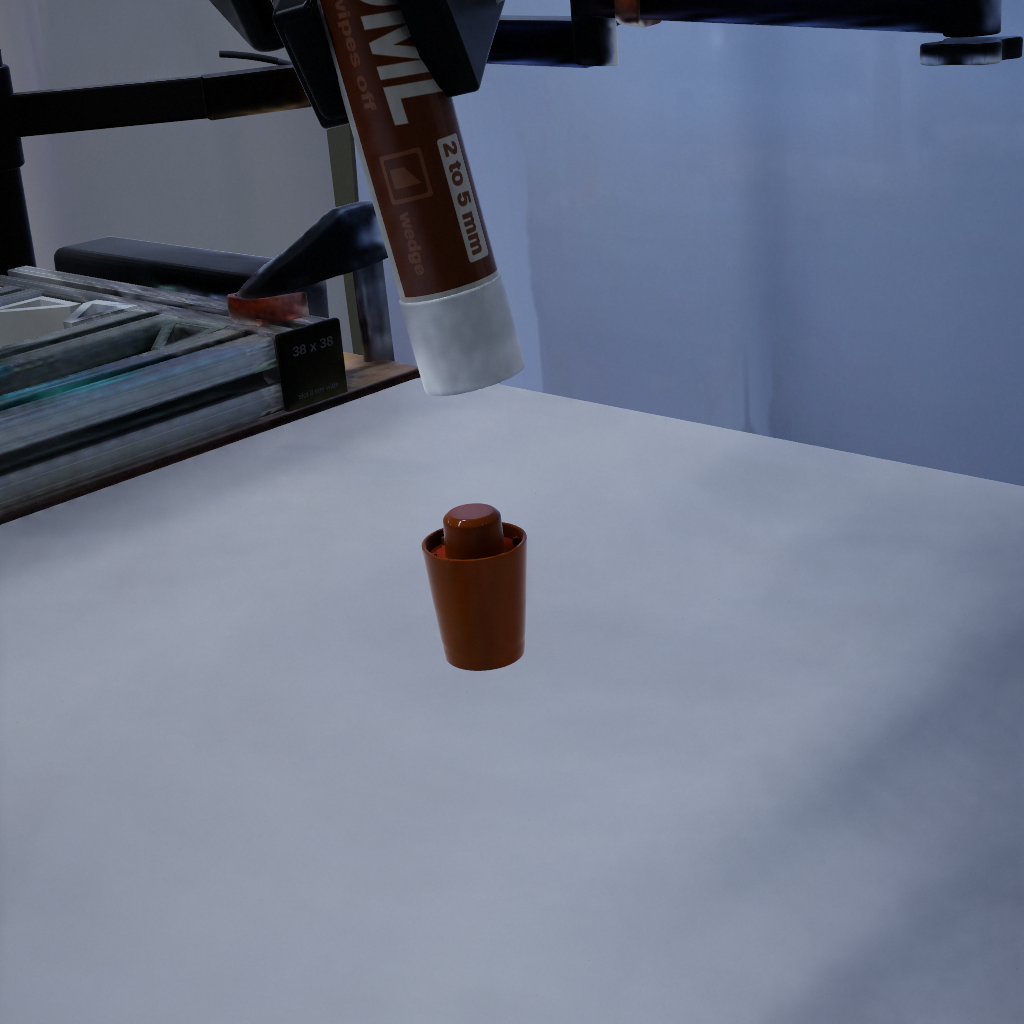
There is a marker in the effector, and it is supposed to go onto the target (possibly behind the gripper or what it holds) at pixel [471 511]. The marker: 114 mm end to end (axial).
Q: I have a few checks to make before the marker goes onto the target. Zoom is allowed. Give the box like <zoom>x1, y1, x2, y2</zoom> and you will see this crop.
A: <zoom>270, 160, 710, 600</zoom>
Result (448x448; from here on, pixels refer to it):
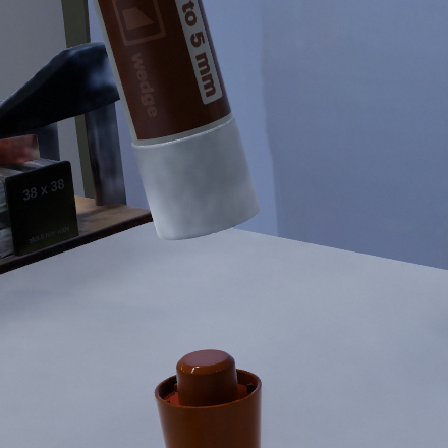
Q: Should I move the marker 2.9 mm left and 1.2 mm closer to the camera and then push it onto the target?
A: No. Tilt the marker's top 10.0 degrees right and 2.8 degrees closer to the camera, pivoting on its lower end. Then make that move, and guide it straight on.
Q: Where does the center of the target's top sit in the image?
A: [204, 357]
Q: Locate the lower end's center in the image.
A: [209, 222]
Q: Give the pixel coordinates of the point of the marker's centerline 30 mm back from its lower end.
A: [161, 50]
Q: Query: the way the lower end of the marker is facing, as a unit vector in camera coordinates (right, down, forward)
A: [0.26, 0.92, 0.31]
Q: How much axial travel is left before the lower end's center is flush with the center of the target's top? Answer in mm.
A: 23.7 mm
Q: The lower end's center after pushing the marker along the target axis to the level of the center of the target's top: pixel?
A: [221, 353]
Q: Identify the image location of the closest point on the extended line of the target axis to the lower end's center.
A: [192, 226]
